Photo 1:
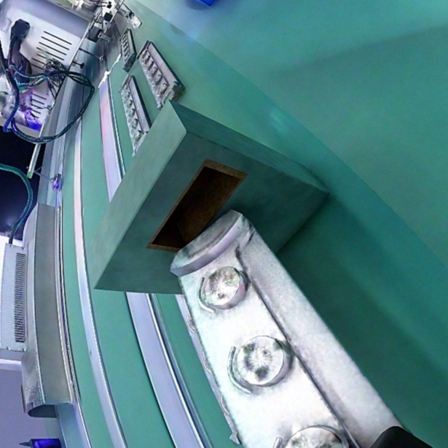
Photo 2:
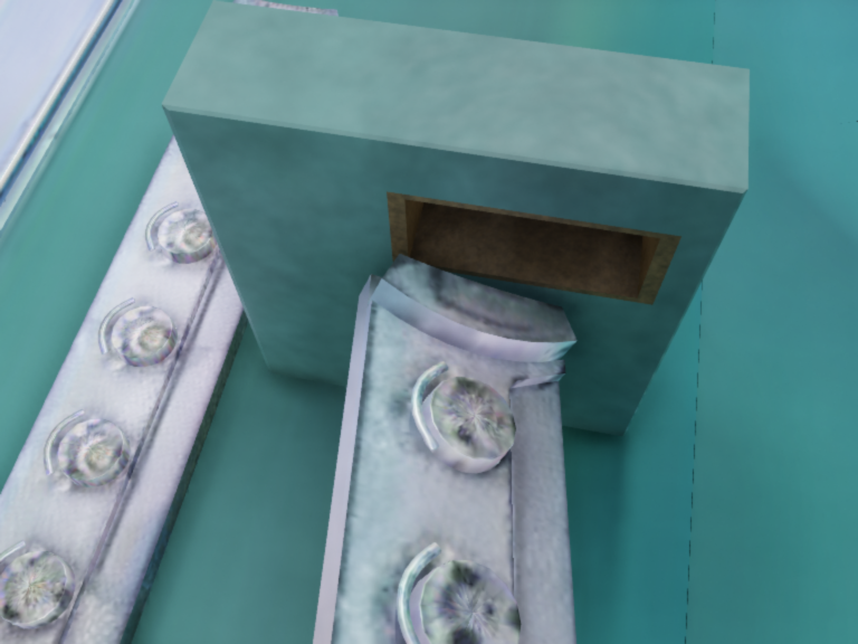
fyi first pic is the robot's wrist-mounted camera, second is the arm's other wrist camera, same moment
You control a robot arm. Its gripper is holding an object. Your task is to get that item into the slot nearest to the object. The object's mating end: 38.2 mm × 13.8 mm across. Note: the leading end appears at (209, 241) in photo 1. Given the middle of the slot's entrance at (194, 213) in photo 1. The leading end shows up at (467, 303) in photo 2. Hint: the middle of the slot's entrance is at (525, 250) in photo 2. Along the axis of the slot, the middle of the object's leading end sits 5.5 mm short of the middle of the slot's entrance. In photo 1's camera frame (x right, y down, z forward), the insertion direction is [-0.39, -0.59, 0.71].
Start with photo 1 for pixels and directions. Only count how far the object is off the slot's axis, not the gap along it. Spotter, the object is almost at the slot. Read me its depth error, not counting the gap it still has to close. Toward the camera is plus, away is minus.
-15.0 mm

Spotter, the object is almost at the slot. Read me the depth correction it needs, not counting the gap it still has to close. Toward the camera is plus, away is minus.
+15.0 mm

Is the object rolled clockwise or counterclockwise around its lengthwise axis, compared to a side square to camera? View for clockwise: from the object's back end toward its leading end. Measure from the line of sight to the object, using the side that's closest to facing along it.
Counterclockwise

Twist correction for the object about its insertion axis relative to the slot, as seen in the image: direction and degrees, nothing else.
counterclockwise 23°

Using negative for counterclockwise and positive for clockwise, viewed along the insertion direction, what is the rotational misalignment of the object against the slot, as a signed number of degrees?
+23°

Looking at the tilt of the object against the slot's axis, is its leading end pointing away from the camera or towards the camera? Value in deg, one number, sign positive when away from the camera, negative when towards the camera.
13

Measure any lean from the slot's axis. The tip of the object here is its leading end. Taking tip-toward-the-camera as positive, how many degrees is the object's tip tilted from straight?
-13 degrees

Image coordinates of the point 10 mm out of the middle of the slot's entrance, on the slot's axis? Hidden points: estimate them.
(202, 230)

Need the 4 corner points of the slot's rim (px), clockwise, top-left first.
(204, 166), (241, 178), (186, 249), (151, 244)

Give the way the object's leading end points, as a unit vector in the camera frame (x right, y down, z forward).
[-0.35, -0.41, 0.84]

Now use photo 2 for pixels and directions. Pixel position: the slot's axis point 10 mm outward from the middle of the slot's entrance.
(517, 297)

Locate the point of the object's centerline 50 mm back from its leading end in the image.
(462, 556)

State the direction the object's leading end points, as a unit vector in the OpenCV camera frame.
[0.04, -0.77, 0.64]

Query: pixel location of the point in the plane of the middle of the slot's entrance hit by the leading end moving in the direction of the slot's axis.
(472, 278)

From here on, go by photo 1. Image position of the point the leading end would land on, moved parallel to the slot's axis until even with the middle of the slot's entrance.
(204, 232)

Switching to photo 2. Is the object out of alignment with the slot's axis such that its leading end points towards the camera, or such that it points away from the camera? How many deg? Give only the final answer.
Away, 10 deg

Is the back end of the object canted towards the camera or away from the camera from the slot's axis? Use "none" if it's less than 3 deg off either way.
Towards
